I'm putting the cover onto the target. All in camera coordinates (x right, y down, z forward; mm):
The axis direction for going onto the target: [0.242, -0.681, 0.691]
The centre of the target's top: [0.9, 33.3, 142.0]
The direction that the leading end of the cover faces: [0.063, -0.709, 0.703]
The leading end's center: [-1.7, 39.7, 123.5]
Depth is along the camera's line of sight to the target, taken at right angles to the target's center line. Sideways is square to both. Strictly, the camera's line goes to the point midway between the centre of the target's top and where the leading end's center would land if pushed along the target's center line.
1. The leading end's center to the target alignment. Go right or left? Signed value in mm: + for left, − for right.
0.6
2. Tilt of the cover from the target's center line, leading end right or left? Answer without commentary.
left
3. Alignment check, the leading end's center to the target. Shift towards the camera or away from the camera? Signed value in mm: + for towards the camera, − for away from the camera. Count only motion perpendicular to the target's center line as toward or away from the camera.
-8.6
